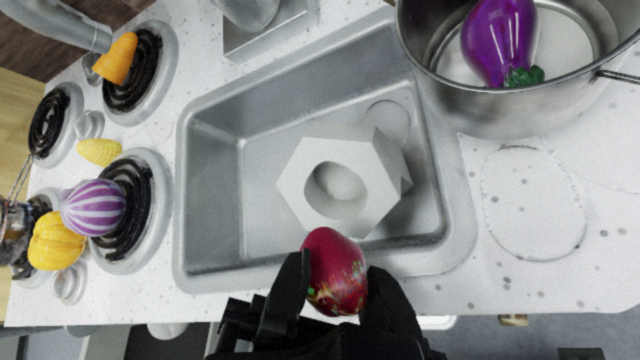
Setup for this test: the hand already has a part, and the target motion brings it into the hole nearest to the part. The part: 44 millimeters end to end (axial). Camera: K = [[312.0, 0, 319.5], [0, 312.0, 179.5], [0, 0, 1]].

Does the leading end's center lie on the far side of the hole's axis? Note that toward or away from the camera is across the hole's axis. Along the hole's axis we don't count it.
yes
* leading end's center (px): [329, 258]
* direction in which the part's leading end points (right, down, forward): [-0.04, -0.31, 0.95]
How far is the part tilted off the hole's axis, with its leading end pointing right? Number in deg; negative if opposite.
-12
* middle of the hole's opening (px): [335, 191]
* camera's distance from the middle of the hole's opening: 20.7 cm
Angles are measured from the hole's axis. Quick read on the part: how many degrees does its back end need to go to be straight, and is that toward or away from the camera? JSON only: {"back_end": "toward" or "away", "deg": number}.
{"back_end": "away", "deg": 15}
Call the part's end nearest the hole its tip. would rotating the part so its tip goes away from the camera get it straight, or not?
no
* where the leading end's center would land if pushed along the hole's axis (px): [339, 224]
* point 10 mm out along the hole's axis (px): [332, 199]
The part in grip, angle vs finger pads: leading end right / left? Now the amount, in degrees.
0°
